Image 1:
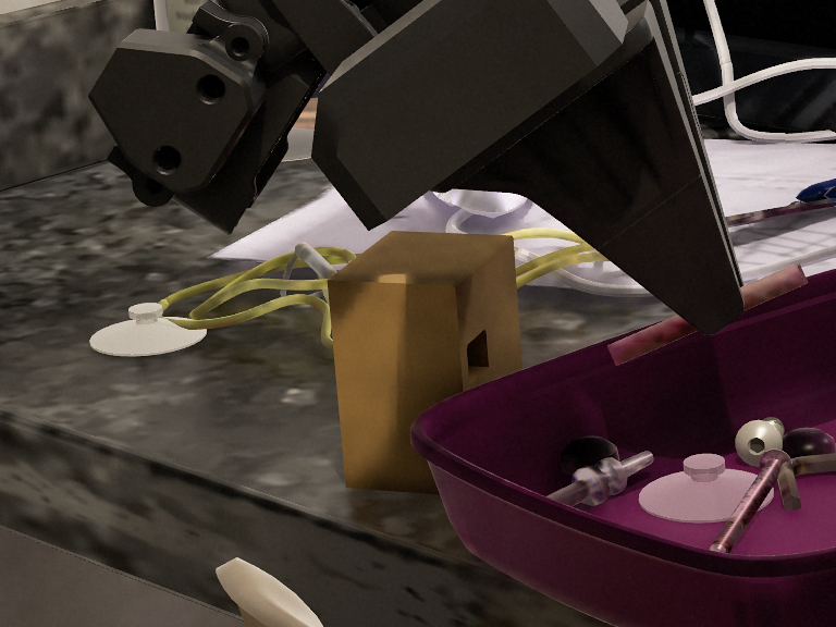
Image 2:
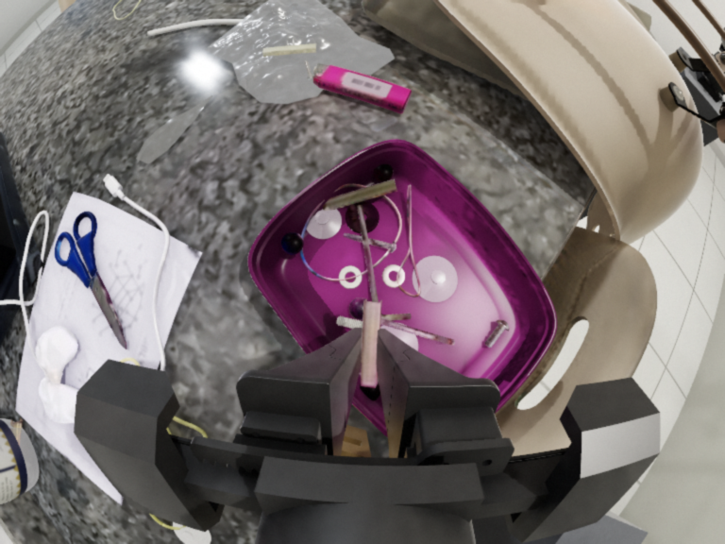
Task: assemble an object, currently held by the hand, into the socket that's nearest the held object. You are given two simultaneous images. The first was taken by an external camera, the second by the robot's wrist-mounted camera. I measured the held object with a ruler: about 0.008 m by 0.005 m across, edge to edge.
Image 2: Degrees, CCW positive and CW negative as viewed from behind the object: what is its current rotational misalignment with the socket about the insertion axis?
-14°

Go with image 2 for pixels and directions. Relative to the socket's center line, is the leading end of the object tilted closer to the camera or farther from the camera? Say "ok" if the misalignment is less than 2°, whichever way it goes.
farther

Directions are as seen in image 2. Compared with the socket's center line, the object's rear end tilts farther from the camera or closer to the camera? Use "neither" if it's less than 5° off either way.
closer

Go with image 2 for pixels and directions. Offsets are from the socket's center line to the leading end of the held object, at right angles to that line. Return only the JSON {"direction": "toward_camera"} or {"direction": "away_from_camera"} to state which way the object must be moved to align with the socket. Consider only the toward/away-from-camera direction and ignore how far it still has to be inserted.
{"direction": "away_from_camera"}

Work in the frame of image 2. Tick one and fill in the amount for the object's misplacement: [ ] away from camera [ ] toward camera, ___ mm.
Toward camera, 2.1 mm

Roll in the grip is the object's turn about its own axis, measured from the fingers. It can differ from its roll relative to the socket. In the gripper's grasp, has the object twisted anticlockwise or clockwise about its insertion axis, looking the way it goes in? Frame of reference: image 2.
Clockwise

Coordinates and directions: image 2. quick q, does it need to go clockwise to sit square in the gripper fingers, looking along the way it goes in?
no

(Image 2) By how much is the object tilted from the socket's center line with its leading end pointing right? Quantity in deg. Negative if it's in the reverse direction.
13

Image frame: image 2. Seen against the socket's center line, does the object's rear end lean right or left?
left

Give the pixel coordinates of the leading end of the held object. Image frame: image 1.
[614, 354]

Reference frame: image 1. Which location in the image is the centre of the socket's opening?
[477, 356]

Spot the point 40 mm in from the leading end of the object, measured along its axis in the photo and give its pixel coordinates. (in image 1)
[777, 284]

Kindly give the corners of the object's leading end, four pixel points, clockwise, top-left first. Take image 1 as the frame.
[606, 345], [612, 343], [621, 364], [615, 366]

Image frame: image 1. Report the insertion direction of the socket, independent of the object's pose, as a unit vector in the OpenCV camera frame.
[-0.93, -0.05, 0.37]

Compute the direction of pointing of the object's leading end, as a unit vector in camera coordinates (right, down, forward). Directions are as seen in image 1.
[-0.89, 0.40, 0.22]

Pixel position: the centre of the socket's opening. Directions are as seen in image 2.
[350, 440]

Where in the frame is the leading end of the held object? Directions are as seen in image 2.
[368, 384]

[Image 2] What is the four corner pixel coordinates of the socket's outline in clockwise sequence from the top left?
[339, 434], [361, 441], [362, 446], [339, 439]

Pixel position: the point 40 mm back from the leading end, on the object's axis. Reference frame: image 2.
[372, 312]

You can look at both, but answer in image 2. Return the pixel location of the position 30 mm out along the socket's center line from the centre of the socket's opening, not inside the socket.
[368, 389]

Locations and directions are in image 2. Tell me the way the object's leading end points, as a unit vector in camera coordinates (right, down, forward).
[-0.03, 0.98, 0.19]

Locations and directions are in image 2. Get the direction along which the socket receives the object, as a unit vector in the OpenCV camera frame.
[-0.31, 0.93, -0.19]

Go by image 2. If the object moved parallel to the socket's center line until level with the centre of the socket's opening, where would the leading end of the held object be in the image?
[349, 441]

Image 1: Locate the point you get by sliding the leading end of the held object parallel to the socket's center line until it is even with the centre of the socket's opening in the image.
[477, 347]
